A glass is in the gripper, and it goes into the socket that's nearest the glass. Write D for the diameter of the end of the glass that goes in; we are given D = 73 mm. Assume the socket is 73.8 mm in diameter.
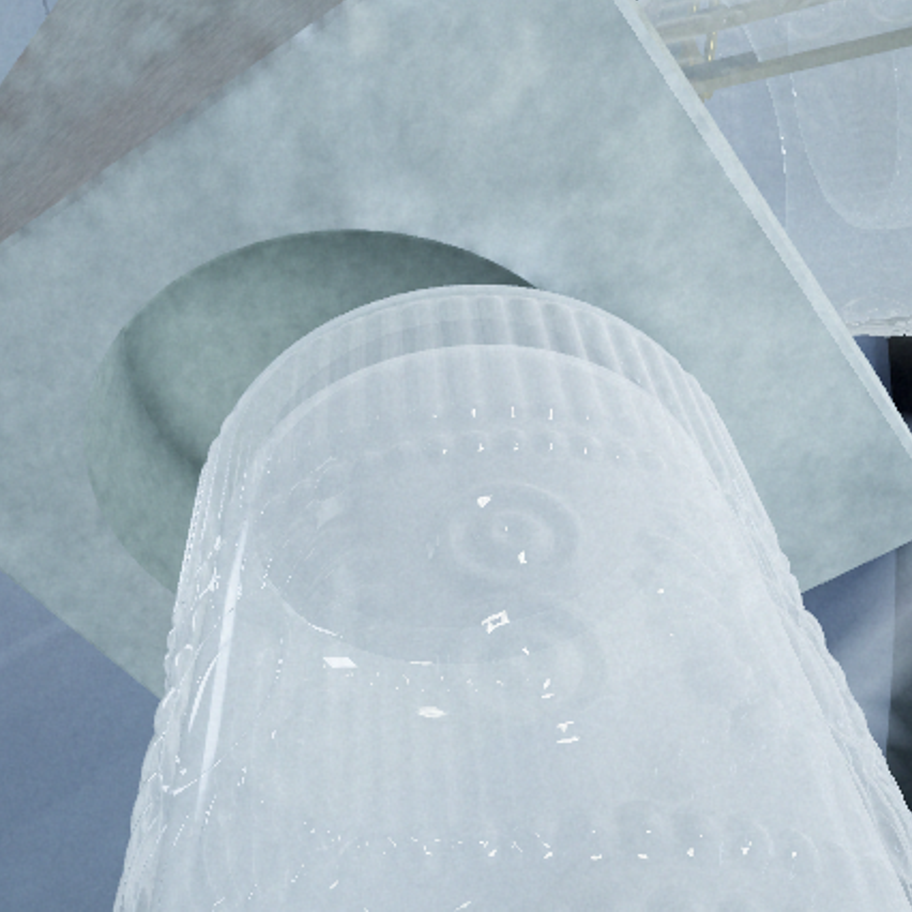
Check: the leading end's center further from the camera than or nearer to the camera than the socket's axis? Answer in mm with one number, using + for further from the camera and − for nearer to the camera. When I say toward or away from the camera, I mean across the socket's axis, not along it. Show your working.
Leading end at (464, 483), socket at (354, 462)
Gap along the axis ≈ 1.7 mm
Pushed straight in, it lands at (463, 474)
Its miss has a component of 14.8 px further from the camera
Scale that way ≈ 5.55 px/mm
Offset = 14.8 / 5.55 = 2.7 mm
=> 2.7

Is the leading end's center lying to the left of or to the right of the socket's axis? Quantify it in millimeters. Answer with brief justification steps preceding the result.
Leading end at (464, 483), socket at (354, 462)
Gap along the axis ≈ 1.7 mm
Pushed straight in, it lands at (463, 474)
Its miss has a component of 108.8 px to the right
Scale that way ≈ 7.19 px/mm
Offset = 108.8 / 7.19 = 15.1 mm
=> right, 15.1 mm

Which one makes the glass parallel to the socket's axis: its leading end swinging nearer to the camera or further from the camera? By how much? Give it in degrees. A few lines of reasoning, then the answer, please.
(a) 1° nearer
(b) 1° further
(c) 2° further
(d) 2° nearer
If it were straight, the glass would be seen about 42° from end-on
It's seen about 44° from end-on
Its tail end leans 44 - 42 = 2° further from the camera, so its leading end points nearer to the camera
=> c

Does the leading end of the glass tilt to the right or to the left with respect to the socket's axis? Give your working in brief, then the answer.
Leading end at (464, 483)
50 mm back along its center line: (505, 827)
If it were straight, that would be at (488, 818)
The difference has a component of 16.6 px to the right
At about 9.82 px/mm, that's 16.6 / 9.82 = 1.7 mm
Its tail end leans asin(1.7 / 50) = 2° that way, so its leading end points to the left
=> left
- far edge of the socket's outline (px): (362, 648)
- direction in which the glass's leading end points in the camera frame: [-0.06, -0.52, 0.85]
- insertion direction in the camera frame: [-0.03, -0.49, 0.87]
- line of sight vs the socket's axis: 41°
